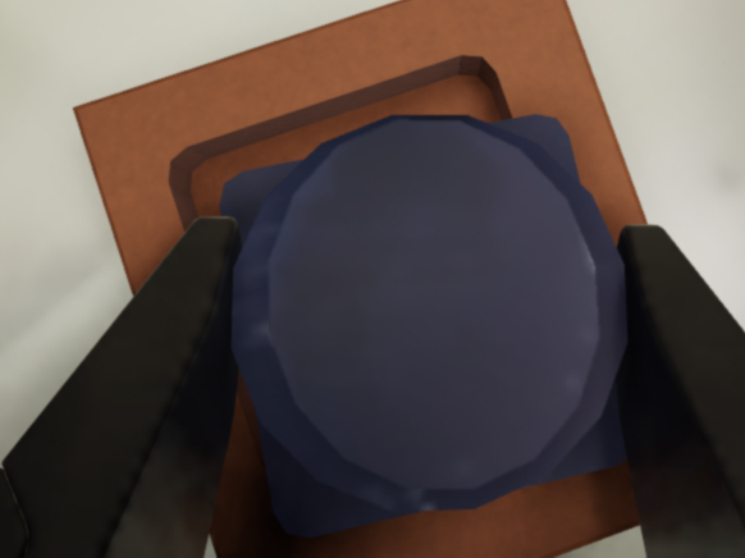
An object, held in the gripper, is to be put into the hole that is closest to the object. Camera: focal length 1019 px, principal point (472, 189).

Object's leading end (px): (427, 317)
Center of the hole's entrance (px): (381, 263)
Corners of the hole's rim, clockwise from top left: (159, 156), (487, 46), (602, 370), (269, 491)
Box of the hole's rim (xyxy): [159, 46, 602, 491]
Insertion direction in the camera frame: [-0.04, 0.10, 0.99]
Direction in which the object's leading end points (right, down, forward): [-0.07, 0.18, 0.98]
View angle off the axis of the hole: 3°
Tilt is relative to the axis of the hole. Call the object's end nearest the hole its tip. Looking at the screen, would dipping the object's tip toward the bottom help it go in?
No
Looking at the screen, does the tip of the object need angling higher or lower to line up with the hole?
Higher
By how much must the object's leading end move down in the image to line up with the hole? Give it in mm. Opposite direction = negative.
-7
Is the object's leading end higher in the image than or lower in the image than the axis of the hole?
Lower
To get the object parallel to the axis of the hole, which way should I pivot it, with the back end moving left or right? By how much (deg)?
Left, 1°
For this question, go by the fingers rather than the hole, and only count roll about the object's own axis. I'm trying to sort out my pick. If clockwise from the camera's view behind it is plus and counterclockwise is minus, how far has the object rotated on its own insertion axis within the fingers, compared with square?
-12°
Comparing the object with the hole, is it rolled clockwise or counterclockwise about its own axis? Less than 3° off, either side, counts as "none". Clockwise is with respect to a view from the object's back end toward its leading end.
Clockwise
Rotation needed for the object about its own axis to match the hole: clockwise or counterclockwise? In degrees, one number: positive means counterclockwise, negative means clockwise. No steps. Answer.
+7
